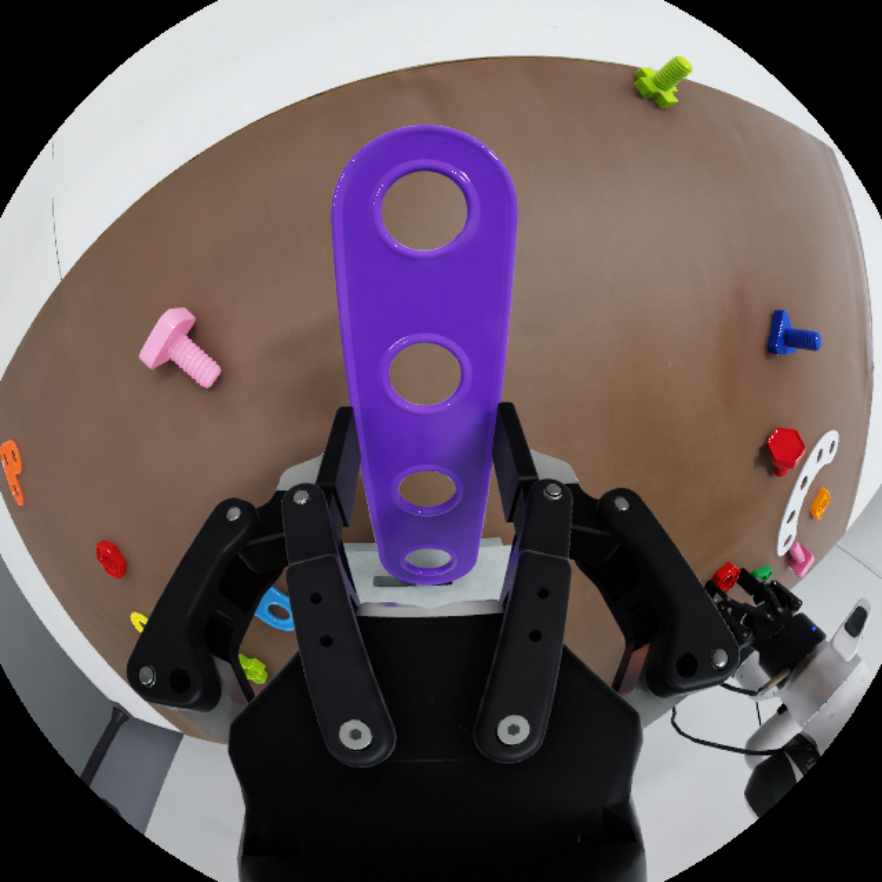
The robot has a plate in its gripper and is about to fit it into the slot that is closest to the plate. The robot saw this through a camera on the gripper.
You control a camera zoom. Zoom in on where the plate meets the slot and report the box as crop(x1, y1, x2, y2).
crop(290, 280, 640, 630)
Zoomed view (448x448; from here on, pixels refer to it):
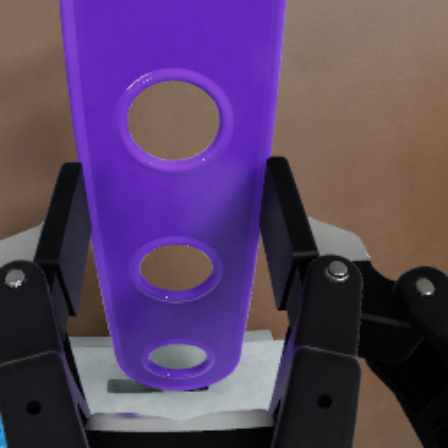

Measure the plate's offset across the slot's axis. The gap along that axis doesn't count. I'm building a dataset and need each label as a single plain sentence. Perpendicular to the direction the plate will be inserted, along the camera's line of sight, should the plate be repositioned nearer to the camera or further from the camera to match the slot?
It should be repositioned further from the camera.

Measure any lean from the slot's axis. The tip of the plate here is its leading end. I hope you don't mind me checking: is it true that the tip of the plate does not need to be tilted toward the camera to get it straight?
Yes

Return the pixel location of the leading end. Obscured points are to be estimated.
(178, 387)

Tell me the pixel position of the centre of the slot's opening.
(157, 385)

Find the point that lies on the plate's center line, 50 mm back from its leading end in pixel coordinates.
(177, 321)

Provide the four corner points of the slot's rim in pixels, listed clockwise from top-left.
(107, 379), (208, 376), (209, 390), (106, 392)

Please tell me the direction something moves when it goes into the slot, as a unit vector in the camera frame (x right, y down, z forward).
[0.00, 0.75, 0.66]

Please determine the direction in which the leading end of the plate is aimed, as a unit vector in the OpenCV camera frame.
[-0.02, 0.80, 0.60]

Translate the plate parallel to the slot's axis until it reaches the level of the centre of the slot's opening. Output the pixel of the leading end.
(179, 397)

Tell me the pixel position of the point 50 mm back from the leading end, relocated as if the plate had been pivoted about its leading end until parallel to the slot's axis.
(174, 330)
